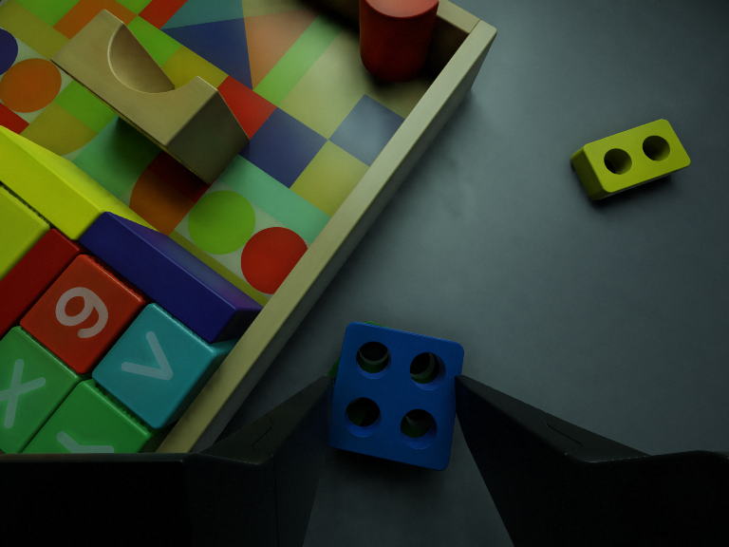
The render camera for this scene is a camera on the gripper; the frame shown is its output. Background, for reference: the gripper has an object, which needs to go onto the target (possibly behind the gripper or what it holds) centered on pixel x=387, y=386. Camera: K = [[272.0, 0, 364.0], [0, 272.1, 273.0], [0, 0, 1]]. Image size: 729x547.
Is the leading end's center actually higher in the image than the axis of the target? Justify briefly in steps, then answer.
Leading end at [393, 387], target at [387, 386]
Gap along the axis ≈ 3.8 mm
Pushed straight on, it lands at [392, 385]
Its miss has a component of 1.9 px toward the top of the picture
Scale that way ≈ 2.61 px/mm
Offset = 1.9 / 2.61 = 0.7 mm
So: Yes
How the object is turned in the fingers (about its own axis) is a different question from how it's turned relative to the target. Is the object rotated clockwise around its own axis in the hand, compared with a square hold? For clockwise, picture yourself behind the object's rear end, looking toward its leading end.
Yes
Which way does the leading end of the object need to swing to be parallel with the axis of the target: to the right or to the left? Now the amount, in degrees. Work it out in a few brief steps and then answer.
Leading end at [393, 387]
10 mm back along its center line: [396, 394]
If it were straight, that would be at [396, 395]
The difference has a component of 0.2 px to the left
At about 2.83 px/mm, that's 0.2 / 2.83 = 0.1 mm
Its rear end leans asin(0.1 / 10) = 1° that way, so its leading end points to the right
So: 1° left
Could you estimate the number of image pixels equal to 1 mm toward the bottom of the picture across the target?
2.6
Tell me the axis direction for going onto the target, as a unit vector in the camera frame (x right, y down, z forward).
[0.00, 0.15, 0.99]
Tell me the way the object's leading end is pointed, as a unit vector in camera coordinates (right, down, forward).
[0.00, 0.15, 0.99]
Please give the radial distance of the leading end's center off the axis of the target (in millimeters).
2.1
